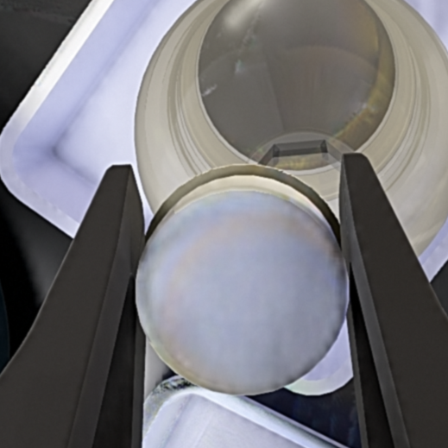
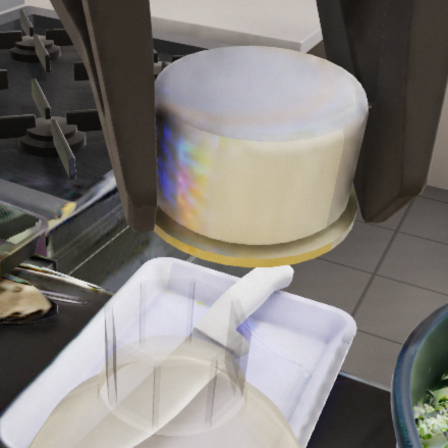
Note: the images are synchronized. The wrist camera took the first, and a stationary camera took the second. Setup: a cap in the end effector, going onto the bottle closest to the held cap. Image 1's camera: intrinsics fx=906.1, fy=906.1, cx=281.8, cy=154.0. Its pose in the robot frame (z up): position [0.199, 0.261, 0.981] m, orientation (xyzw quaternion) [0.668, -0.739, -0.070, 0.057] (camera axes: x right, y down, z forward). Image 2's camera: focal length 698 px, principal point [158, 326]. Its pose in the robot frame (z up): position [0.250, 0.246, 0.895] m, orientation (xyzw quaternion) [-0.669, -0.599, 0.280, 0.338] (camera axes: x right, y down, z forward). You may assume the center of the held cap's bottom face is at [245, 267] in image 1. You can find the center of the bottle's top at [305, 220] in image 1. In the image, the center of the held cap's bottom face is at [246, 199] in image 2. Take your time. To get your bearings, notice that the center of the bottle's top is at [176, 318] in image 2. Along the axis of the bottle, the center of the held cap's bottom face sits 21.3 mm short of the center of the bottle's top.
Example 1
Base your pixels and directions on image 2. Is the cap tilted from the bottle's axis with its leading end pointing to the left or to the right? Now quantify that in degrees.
right, 1 degree
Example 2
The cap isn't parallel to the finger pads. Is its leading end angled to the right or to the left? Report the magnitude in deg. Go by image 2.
0 degrees
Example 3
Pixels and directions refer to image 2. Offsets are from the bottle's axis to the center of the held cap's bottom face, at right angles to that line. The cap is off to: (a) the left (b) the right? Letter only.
b
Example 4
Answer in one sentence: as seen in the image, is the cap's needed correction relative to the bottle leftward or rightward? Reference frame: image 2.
Its needed correction is leftward.
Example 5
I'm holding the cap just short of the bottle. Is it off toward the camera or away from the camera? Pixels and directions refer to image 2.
It's off away from the camera.
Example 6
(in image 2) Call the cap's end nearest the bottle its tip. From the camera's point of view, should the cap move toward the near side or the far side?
Toward the near side.
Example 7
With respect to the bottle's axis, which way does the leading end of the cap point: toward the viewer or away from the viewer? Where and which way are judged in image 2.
away
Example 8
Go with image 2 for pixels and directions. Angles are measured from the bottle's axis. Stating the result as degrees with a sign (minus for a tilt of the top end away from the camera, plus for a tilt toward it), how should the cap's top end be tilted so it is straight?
-6°
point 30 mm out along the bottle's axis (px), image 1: [309, 271]
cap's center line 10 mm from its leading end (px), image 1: [243, 281]
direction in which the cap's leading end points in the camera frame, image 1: [-0.02, -0.07, 1.00]
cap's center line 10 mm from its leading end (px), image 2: [253, 140]
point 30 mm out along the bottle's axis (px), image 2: [186, 151]
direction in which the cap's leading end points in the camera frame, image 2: [-0.01, 0.72, 0.70]
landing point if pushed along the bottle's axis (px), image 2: [233, 311]
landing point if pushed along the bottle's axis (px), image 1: [251, 231]
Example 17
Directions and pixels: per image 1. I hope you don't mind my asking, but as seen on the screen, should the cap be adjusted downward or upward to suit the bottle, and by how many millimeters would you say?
Upward, 2.2 mm
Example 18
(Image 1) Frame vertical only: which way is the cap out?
Toward the bottom
